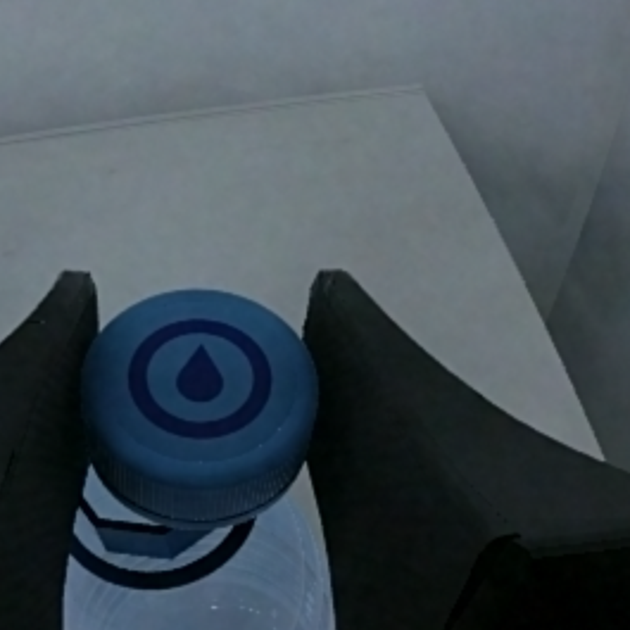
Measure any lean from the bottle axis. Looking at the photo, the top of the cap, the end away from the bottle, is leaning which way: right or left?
right

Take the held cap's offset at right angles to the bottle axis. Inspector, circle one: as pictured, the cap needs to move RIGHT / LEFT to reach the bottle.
Left
